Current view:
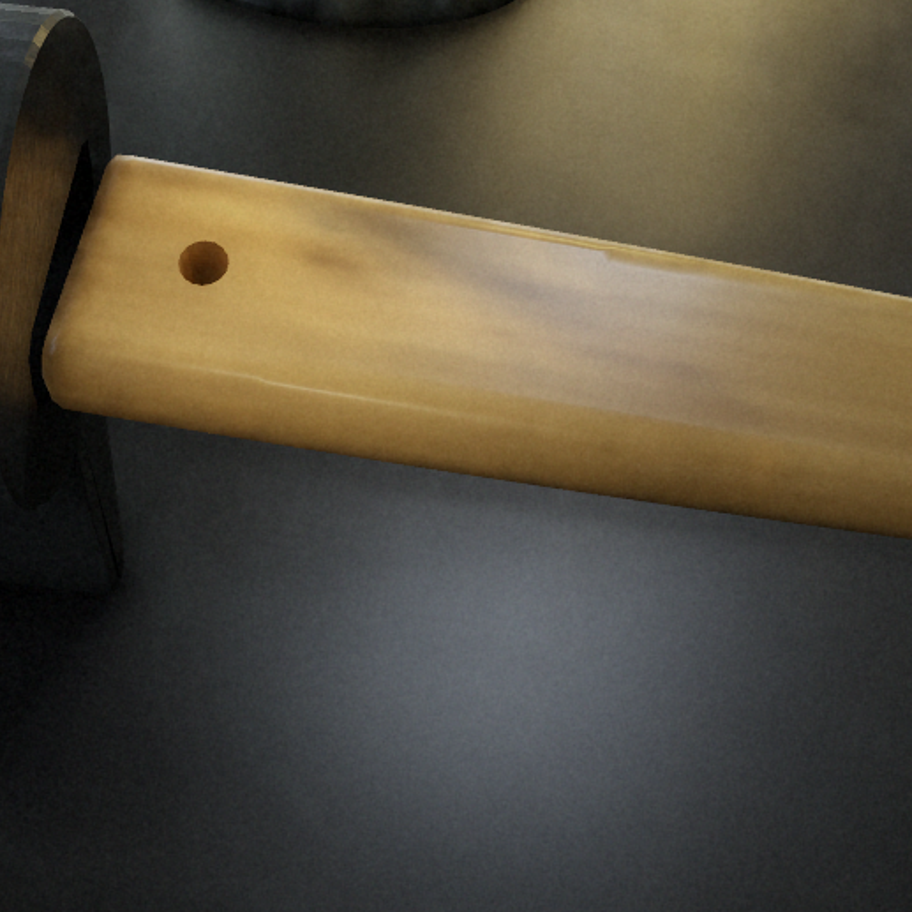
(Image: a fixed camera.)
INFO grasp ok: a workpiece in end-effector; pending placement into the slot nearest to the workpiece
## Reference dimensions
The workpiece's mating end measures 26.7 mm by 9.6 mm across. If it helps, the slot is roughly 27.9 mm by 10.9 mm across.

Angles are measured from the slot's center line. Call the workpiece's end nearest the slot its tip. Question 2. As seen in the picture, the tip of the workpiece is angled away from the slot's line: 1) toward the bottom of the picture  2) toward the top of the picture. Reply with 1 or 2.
2

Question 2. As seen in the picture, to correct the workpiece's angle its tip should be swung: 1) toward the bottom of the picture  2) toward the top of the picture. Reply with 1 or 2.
1

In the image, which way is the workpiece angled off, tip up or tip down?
Tip up

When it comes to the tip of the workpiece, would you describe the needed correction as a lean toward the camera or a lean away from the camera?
Toward

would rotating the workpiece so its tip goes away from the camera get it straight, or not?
no

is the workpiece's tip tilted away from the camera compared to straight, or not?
yes
